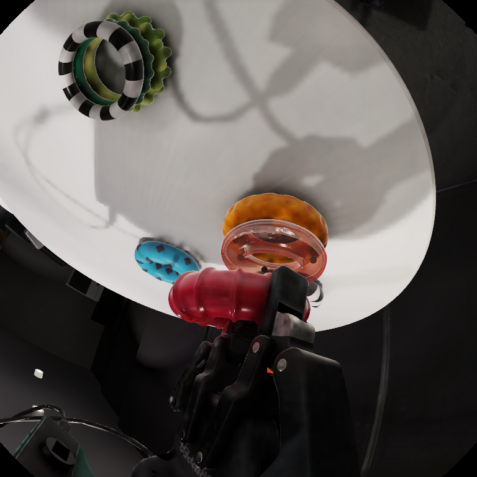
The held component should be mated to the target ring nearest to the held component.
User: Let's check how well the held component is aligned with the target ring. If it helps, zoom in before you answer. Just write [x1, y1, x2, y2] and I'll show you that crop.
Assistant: [110, 160, 360, 410]
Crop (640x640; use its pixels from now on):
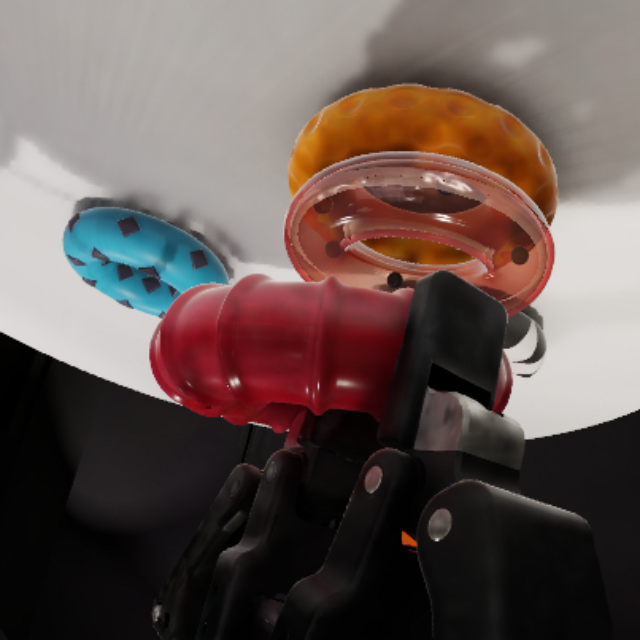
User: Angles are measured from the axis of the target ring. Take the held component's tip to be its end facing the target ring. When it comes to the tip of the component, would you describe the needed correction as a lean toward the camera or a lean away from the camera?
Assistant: Away
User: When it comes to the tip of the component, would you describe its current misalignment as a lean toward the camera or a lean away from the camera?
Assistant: Toward
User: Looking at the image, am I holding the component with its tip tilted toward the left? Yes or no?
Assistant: Yes
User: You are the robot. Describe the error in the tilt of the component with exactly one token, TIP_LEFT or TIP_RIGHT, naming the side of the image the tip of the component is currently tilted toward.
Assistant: TIP_LEFT
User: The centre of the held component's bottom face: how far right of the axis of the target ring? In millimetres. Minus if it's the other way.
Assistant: -19.4
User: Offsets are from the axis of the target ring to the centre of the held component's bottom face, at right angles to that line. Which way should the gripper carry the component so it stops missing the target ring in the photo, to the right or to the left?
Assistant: It should carry it to the right.
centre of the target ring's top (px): [411, 286]
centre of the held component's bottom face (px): [335, 322]
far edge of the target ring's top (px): [398, 327]
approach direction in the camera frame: [0.21, -0.82, 0.53]
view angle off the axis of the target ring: 64.6°
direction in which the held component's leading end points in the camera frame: [0.11, -0.87, 0.48]
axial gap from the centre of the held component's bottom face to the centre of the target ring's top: 16.6 mm
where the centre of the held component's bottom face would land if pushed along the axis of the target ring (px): [347, 270]
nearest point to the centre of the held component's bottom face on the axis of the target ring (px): [402, 338]
